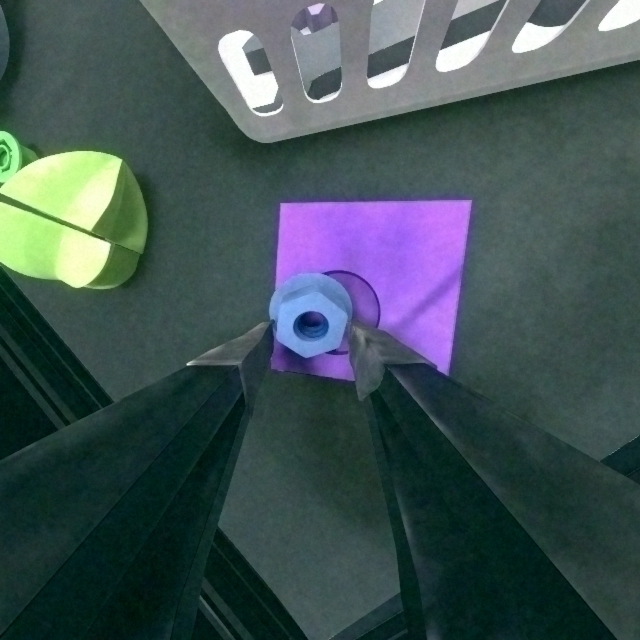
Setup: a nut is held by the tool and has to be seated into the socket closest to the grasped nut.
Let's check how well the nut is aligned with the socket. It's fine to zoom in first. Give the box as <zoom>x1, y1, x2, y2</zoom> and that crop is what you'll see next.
<zoom>190, 160, 430, 400</zoom>
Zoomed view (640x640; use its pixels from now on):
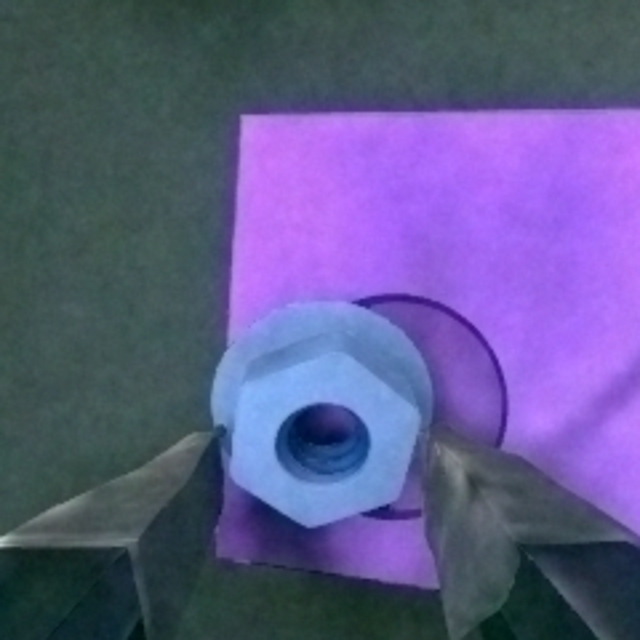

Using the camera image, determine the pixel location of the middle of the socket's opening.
(390, 408)

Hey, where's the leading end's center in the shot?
(323, 408)

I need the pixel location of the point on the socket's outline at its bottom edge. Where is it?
(389, 520)

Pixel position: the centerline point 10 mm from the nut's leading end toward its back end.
(323, 438)

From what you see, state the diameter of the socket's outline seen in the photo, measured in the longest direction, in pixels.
227 px

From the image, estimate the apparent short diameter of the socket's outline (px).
225 px

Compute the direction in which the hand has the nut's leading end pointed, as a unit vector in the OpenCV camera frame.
[-0.04, -0.45, 0.89]

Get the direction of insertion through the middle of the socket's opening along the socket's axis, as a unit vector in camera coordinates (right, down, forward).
[0.17, -0.06, 0.98]

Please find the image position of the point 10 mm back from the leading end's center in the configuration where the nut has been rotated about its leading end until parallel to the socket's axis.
(307, 410)

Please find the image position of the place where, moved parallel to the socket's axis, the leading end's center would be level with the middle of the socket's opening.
(335, 407)

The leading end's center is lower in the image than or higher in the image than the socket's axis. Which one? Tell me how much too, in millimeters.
higher, 0.2 mm

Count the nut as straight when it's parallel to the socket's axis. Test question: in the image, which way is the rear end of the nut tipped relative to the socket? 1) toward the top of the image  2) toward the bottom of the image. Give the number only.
2

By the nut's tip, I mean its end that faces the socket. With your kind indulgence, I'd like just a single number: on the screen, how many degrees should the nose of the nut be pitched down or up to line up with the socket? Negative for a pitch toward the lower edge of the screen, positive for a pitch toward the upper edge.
-24°

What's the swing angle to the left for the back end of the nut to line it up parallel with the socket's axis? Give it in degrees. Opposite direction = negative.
12

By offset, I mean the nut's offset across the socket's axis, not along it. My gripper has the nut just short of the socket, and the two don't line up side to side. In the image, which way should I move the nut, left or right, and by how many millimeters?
Right, 9.6 mm

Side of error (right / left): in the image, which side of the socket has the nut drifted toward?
Left

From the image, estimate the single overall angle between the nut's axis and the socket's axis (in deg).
27°
